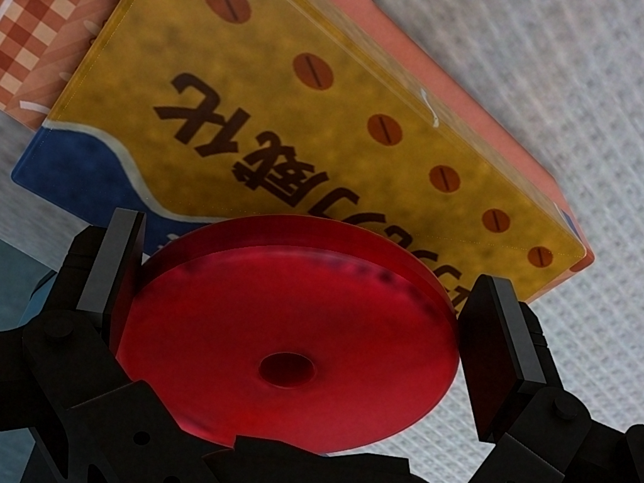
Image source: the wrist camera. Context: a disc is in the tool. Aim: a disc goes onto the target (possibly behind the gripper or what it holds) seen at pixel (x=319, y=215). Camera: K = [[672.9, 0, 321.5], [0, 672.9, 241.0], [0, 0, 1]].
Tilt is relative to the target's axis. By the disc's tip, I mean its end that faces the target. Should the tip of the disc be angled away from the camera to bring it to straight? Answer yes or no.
yes
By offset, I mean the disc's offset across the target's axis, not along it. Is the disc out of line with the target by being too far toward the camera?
No
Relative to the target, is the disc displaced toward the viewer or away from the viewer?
Away from the viewer
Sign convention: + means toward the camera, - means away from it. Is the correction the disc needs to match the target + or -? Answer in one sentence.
The correction is +.
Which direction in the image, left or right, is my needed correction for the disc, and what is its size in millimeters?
Right, 8.2 mm
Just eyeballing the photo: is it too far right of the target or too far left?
It's too far left.
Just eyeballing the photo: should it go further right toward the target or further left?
It should go further right.
